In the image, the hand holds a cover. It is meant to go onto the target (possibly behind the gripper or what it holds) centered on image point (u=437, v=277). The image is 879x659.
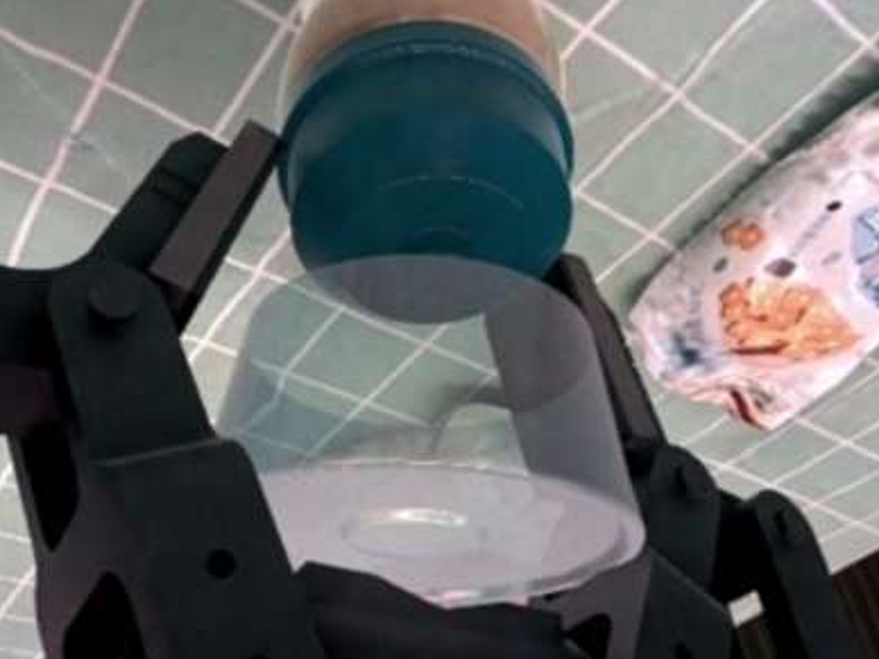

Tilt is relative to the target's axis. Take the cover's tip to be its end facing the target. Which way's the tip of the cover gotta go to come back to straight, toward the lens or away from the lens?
Away

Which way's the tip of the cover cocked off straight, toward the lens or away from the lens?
Toward

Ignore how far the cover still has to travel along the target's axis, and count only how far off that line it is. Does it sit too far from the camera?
Yes.

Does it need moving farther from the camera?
No.

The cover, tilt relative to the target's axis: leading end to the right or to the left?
Right
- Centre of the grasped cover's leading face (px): [419, 355]
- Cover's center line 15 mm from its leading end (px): [416, 459]
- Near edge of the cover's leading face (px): [404, 253]
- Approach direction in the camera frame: [-0.07, -0.69, 0.72]
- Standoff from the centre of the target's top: 9.7 mm
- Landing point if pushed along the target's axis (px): [415, 305]
